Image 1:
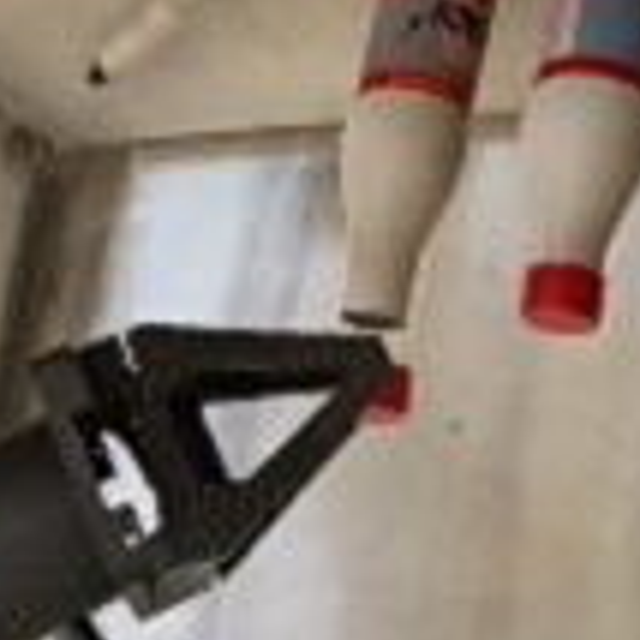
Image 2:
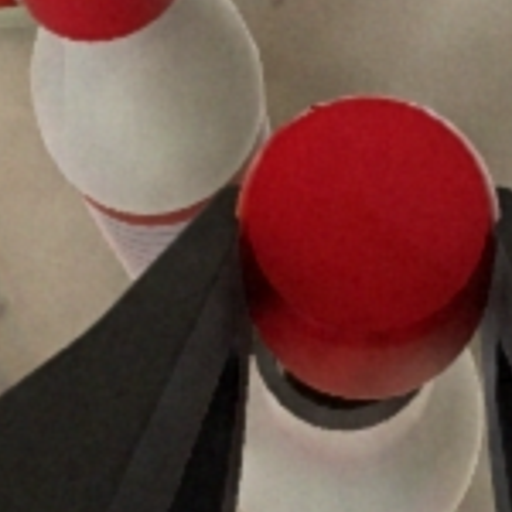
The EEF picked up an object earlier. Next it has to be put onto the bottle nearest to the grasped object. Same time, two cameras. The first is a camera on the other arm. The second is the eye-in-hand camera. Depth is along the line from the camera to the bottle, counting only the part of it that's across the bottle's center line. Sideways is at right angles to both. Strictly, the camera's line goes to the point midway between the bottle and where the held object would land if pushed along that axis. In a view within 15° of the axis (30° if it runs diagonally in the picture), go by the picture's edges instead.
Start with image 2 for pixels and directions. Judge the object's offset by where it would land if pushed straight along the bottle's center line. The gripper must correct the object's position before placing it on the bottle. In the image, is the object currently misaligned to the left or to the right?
To the right
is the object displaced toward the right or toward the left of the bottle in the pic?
toward the right
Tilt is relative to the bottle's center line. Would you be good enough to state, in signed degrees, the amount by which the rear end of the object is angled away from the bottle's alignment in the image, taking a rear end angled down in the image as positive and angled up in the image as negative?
-6°
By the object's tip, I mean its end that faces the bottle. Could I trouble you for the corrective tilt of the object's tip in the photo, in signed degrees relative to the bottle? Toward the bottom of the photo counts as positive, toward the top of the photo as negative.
-6°
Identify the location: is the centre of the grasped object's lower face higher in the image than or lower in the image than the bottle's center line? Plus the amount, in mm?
2 mm higher
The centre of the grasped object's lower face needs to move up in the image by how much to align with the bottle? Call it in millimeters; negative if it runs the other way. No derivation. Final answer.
-2
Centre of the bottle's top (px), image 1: (372, 321)
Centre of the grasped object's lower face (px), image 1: (372, 369)
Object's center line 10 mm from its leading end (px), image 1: (371, 402)
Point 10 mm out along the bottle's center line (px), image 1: (367, 353)
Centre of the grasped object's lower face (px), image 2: (367, 265)
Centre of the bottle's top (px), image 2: (345, 323)
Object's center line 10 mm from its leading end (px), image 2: (367, 224)
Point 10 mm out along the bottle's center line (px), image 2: (344, 300)
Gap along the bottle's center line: 14 mm
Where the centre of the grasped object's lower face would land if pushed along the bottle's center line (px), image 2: (366, 300)
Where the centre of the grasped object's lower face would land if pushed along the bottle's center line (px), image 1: (379, 324)
